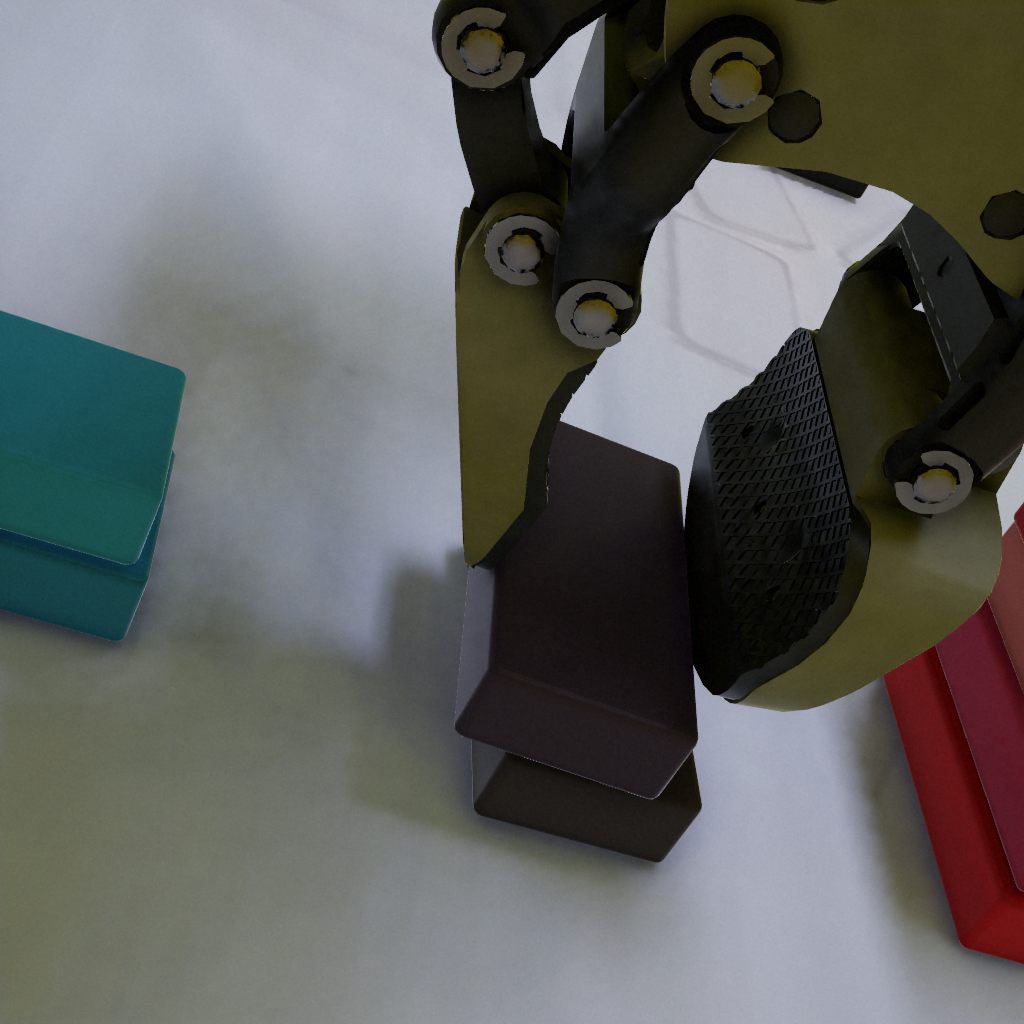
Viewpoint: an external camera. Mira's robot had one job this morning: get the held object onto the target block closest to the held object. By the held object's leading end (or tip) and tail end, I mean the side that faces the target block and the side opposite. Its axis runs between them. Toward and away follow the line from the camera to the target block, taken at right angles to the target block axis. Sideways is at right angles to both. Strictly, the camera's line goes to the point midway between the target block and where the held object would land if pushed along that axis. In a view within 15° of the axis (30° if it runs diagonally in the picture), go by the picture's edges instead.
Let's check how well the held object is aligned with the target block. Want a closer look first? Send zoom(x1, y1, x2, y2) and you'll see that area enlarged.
zoom(240, 380, 810, 950)
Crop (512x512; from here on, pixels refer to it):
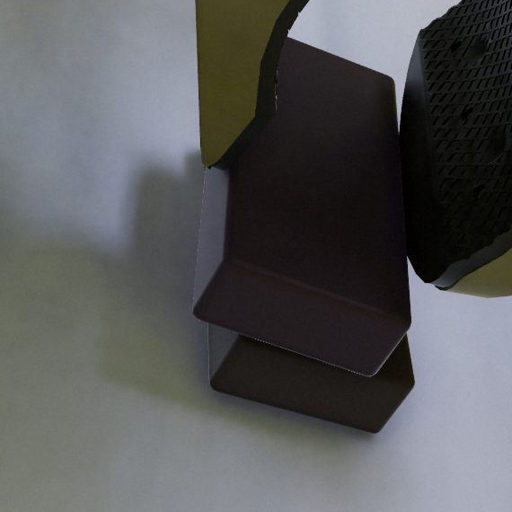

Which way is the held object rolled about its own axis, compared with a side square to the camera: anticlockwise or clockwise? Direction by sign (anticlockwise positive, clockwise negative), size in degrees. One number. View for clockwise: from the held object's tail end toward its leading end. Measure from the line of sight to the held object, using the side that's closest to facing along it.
20

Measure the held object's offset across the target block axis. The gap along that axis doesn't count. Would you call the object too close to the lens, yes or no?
Yes

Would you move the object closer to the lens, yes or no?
No

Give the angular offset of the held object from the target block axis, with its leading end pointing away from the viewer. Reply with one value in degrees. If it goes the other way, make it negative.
1

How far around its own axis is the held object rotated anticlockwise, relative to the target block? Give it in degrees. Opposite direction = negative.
-4

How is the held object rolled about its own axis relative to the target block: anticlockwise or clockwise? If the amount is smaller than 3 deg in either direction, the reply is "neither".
clockwise
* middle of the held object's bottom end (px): (286, 213)
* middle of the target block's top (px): (316, 226)
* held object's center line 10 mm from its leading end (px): (313, 170)
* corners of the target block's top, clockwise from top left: (227, 88), (378, 137), (420, 389), (239, 338)
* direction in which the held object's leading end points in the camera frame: [-0.40, 0.71, 0.58]
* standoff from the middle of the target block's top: 4.1 mm
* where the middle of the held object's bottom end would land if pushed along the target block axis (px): (275, 231)
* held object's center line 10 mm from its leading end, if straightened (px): (313, 169)
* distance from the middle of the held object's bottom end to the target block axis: 8.7 mm
